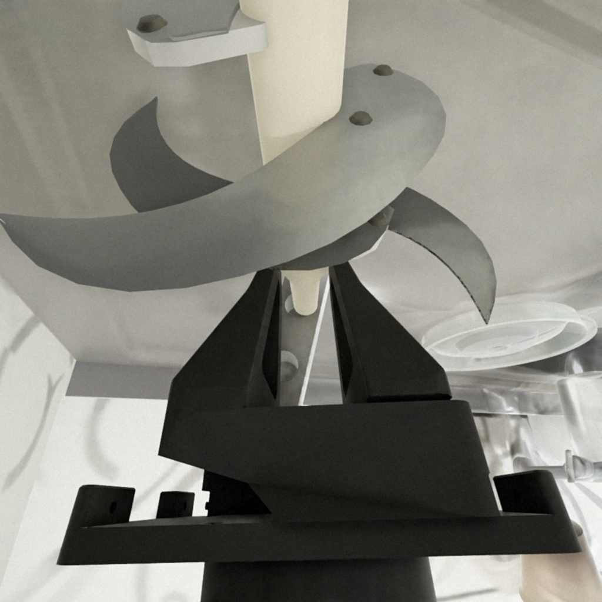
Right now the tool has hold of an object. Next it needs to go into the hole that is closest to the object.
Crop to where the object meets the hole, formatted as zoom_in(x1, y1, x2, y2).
zoom_in(260, 240, 370, 350)
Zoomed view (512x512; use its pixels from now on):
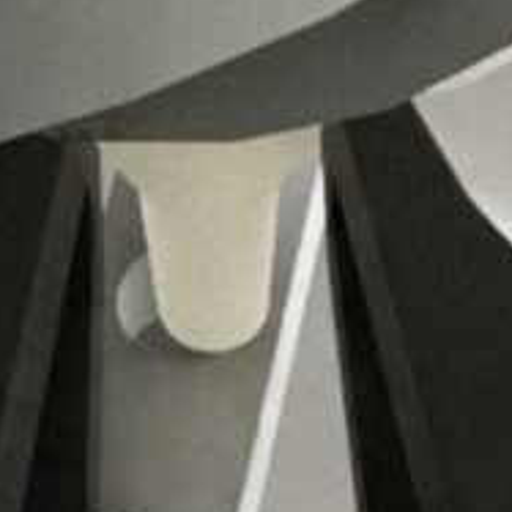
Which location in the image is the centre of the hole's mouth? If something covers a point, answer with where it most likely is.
x=182, y=301
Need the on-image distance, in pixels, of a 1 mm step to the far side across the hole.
7.8
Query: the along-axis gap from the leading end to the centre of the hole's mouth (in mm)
3 mm
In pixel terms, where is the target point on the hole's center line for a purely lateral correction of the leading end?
x=182, y=288
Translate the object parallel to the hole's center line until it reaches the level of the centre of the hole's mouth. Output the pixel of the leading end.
x=213, y=316
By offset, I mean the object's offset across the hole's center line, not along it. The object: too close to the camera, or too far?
Too close
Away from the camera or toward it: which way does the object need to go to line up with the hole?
away
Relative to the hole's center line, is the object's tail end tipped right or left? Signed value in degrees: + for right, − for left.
-1.3
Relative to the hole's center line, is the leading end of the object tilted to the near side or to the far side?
near side
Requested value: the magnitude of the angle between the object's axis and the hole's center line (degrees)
4.2 degrees
